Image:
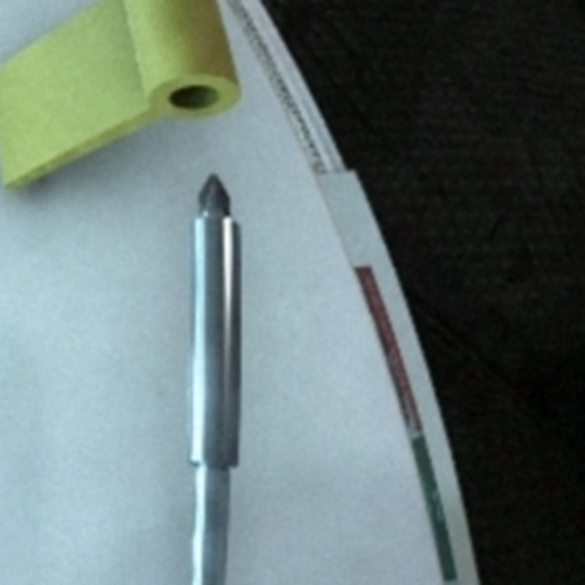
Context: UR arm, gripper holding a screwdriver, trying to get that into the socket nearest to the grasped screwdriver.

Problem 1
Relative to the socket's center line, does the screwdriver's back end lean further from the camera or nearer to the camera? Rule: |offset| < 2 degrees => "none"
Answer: none

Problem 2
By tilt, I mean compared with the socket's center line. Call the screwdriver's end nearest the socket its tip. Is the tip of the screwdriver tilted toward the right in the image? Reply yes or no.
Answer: yes

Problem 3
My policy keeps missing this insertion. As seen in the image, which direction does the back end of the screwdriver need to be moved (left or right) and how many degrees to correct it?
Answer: Right, 8 degrees

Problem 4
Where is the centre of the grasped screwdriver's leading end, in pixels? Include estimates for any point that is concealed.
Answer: x=213, y=174

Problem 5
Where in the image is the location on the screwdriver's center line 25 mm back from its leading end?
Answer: x=215, y=290

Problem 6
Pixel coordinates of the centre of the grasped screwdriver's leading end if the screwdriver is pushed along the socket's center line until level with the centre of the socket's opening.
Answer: x=196, y=95
